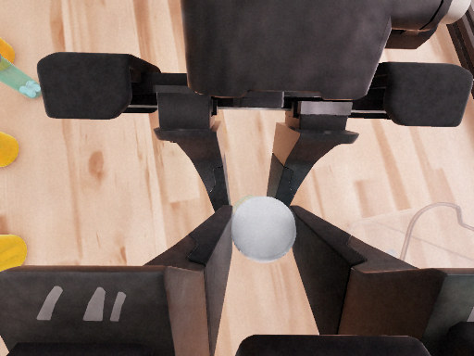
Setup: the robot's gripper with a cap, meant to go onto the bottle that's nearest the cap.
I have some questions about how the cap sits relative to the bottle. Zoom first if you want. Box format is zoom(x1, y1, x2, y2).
zoom(180, 160, 320, 300)
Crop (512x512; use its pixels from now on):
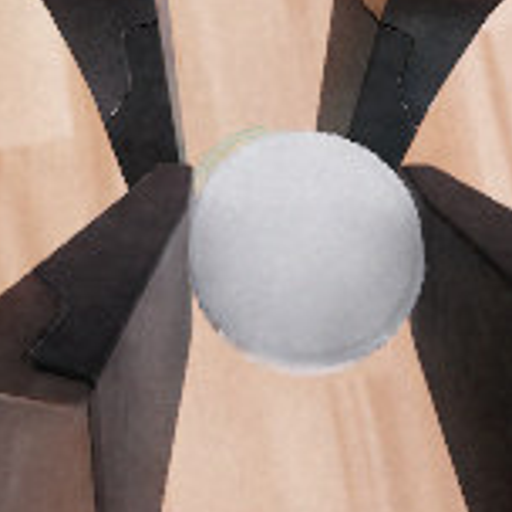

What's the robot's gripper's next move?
Swing the cap's tail end 4° right and 16° toward the bottom of the picture, pivoting on its leading end. Shift the cap 1.2 mm left and 4.0 mm toward the top of the picture. Then slide it straight on.
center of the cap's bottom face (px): [301, 255]
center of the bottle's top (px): [281, 219]
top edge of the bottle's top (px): [279, 127]
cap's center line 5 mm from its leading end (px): [304, 245]
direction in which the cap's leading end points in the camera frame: [0.03, 0.43, 0.90]
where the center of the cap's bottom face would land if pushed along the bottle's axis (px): [290, 252]
